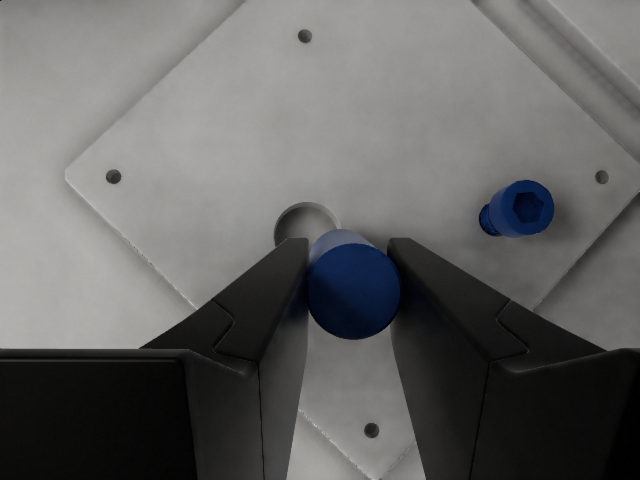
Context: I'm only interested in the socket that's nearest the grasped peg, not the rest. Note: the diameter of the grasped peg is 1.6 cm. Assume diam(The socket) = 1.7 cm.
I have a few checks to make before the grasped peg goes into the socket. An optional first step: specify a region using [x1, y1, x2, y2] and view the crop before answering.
[220, 110, 450, 340]
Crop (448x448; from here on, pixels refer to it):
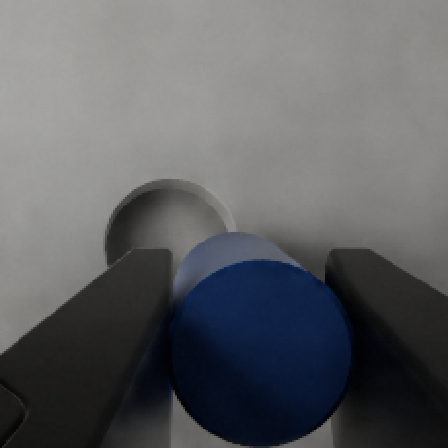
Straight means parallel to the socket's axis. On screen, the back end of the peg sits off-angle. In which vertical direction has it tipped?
Down
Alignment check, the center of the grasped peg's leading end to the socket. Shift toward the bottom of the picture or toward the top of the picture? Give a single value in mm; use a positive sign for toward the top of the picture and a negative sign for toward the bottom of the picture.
7
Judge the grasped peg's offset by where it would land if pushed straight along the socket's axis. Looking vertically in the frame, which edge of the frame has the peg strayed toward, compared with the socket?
The bottom edge
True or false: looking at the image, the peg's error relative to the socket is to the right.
True
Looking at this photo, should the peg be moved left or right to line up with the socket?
It should be moved left.
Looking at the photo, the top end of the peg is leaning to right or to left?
left
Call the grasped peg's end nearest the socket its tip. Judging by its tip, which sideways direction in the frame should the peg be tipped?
Left
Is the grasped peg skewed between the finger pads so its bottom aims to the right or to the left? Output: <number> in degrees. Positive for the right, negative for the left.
0
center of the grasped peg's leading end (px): (235, 294)
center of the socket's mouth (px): (171, 244)
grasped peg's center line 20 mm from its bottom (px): (243, 313)
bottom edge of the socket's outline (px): (171, 310)
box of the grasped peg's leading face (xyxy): [172, 231, 297, 356]
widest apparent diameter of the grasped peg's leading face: 125 px
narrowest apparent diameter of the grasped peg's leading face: 123 px
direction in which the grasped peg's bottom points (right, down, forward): [-0.01, -0.07, 1.00]
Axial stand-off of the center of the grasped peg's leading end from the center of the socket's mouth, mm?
Hard to tell from nearly end-on: about 0 to 9 mm. A look from the side would help.
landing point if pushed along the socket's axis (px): (232, 295)
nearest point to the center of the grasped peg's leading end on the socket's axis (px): (172, 241)
